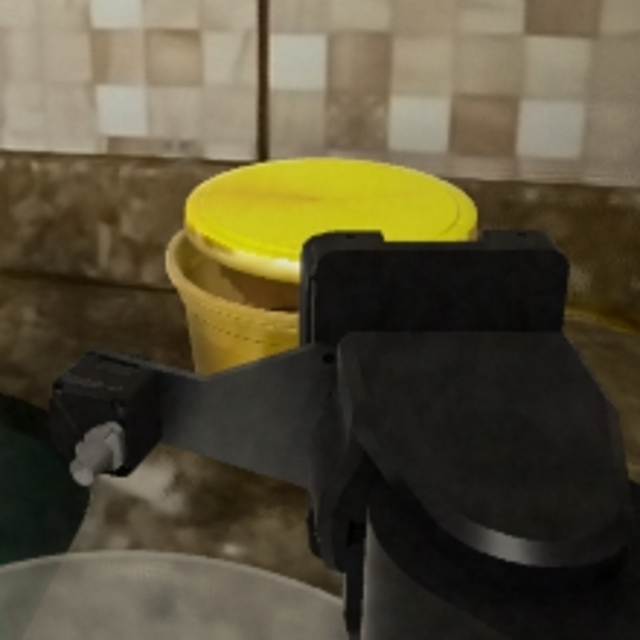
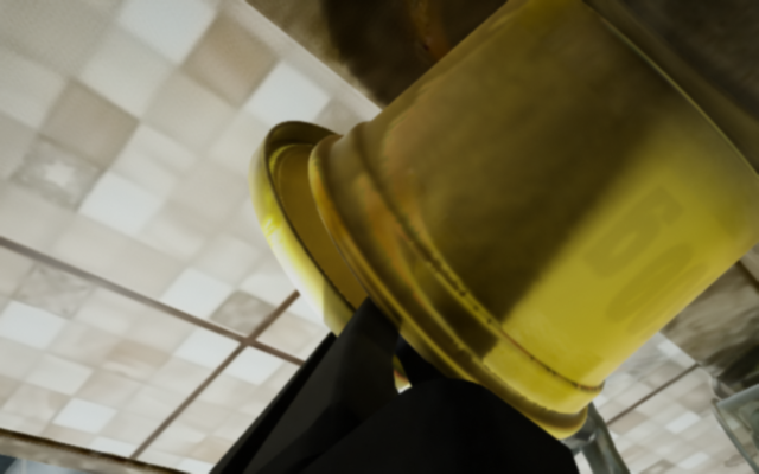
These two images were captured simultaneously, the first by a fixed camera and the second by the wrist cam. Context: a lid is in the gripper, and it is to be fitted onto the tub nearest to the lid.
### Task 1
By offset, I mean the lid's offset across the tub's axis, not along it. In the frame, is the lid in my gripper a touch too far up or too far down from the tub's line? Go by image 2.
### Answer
up

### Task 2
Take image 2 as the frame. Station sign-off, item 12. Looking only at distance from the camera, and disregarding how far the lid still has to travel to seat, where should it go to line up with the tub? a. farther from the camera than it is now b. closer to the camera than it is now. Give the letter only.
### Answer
b

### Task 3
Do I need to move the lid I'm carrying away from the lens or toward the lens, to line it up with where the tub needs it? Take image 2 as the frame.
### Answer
I need to move it toward the lens.
